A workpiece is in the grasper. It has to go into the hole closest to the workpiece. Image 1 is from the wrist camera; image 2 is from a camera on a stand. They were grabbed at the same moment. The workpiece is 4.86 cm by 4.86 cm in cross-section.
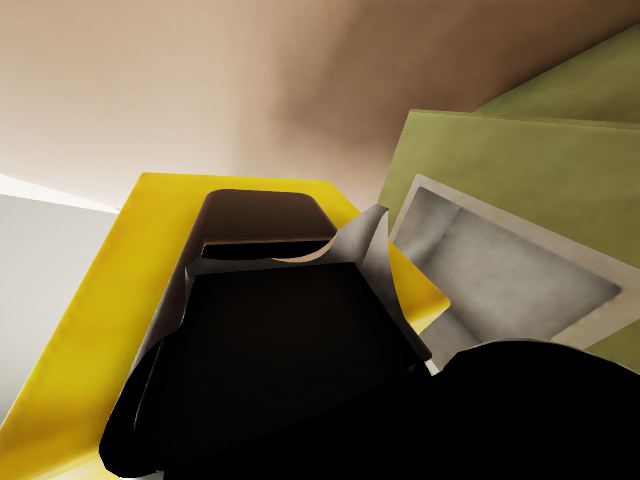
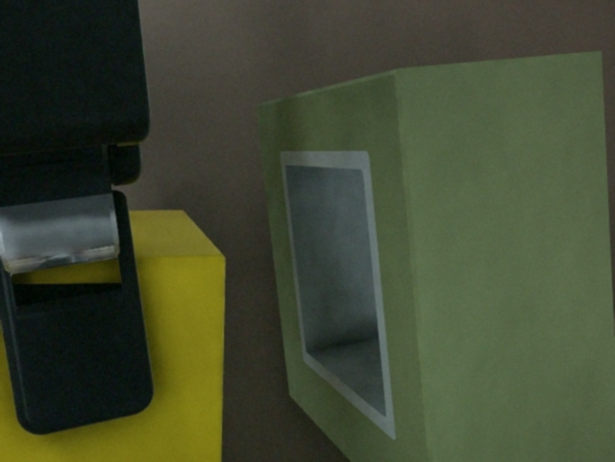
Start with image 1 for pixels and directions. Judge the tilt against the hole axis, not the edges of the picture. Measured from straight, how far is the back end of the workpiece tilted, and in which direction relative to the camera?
5°, toward the camera
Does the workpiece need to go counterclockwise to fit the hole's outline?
Yes
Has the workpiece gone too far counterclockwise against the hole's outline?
No
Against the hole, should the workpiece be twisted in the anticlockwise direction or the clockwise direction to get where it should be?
anticlockwise
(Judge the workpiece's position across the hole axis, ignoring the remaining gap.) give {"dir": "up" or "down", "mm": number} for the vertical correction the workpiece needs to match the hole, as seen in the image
{"dir": "down", "mm": 4}
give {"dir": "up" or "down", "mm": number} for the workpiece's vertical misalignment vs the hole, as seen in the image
{"dir": "up", "mm": 4}
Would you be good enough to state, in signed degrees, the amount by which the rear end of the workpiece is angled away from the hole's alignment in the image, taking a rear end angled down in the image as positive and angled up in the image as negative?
+5°
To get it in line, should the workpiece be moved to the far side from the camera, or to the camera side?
To the camera side, 7 mm.
